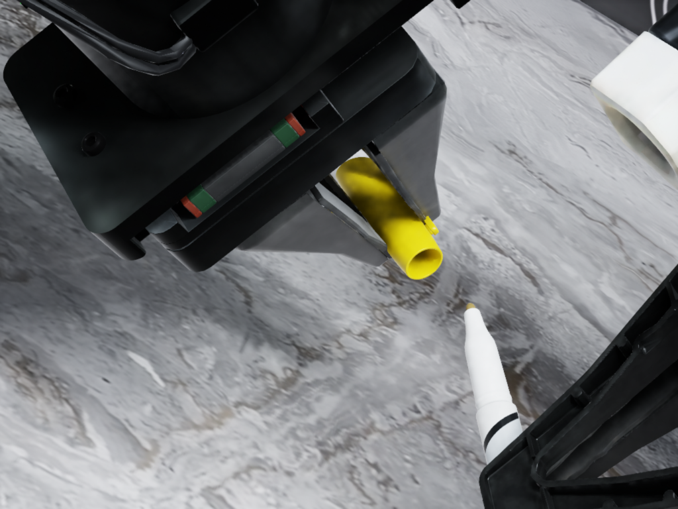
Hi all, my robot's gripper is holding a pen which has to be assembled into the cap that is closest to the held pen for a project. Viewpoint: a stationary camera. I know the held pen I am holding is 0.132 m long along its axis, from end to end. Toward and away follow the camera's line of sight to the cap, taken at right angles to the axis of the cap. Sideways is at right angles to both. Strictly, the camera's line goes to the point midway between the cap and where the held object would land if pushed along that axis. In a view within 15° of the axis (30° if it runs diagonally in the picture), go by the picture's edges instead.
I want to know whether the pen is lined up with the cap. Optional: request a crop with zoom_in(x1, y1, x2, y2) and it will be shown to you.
zoom_in(390, 230, 580, 420)
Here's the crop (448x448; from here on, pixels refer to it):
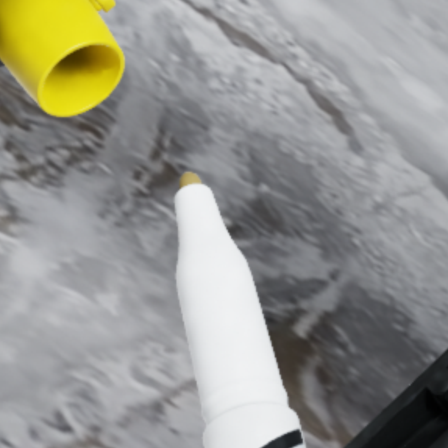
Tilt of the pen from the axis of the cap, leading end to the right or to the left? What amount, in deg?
19° right
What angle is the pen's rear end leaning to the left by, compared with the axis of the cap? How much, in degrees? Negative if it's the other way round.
19
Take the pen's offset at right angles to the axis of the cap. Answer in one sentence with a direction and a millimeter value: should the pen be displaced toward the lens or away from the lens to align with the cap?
It should be displaced 1.7 mm toward the lens.
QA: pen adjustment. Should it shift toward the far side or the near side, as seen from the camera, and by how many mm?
Near side, 1.7 mm
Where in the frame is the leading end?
[187, 173]
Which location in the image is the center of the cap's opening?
[81, 79]
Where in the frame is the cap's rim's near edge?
[64, 57]
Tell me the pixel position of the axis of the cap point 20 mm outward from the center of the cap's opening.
[168, 197]
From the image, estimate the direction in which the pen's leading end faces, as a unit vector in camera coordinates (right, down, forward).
[-0.15, -0.79, 0.59]
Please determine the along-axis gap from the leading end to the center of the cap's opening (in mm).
17.6
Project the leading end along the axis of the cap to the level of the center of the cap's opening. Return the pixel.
[110, 70]
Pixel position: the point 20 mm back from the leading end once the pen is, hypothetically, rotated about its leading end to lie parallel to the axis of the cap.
[279, 297]
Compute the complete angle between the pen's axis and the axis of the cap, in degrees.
19
